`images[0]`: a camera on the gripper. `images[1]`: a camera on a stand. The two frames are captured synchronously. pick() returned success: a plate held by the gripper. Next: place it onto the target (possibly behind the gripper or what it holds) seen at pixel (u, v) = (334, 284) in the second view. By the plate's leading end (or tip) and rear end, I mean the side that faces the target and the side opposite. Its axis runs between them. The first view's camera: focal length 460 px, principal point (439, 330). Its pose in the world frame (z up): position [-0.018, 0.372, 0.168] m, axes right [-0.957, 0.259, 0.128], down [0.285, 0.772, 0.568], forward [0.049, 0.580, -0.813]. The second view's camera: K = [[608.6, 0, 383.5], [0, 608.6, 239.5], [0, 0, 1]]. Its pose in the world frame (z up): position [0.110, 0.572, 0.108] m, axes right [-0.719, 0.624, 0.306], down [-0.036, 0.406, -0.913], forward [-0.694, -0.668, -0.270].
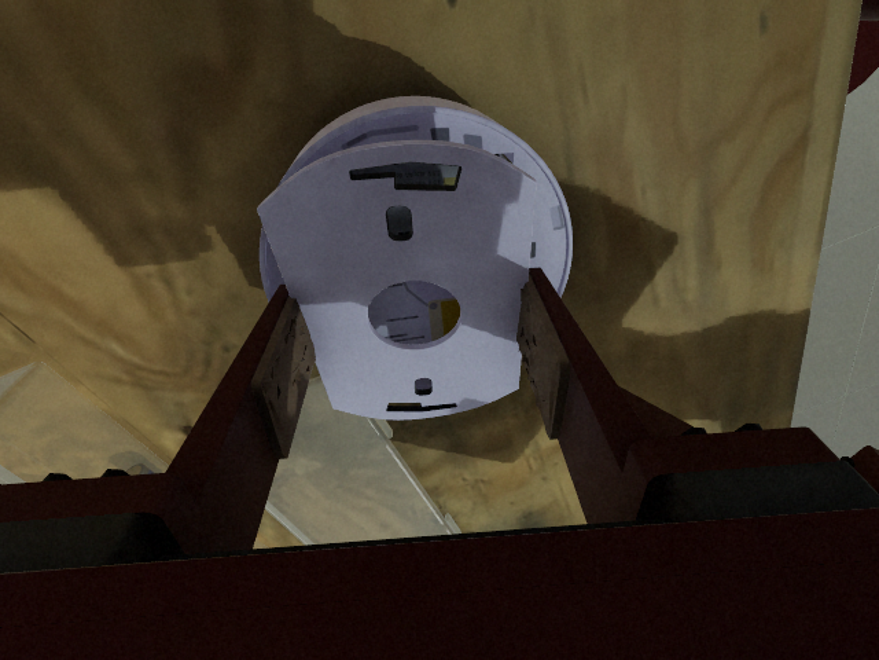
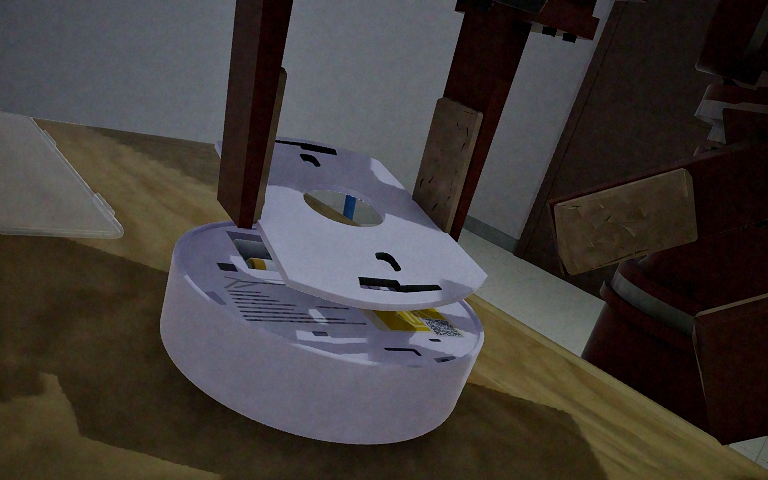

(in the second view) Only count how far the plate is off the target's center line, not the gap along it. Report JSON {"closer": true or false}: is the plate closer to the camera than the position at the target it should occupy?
{"closer": true}
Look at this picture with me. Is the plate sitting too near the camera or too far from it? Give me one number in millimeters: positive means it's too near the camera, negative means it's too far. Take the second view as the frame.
+1.5 mm
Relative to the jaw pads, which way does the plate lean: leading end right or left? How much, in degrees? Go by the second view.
Unclear from this view: somewhere between 7° left and 26° right. I'd look again from closer, or from another side.
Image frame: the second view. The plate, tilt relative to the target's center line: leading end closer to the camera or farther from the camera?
farther
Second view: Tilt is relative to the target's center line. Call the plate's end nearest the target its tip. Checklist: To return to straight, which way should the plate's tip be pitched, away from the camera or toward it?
The tip should be pitched 11° toward the camera.
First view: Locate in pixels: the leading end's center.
(412, 313)
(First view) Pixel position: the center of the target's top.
(422, 274)
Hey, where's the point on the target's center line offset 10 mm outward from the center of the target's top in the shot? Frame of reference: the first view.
(425, 289)
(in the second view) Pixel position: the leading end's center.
(341, 211)
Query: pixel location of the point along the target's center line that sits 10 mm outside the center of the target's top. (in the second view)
(343, 255)
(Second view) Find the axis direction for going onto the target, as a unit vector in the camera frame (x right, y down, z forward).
[-0.31, 0.91, 0.27]
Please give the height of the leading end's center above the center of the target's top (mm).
23.4
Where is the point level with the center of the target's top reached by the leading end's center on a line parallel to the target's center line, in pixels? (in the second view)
(319, 282)
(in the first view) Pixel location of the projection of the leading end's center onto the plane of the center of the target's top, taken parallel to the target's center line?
(406, 273)
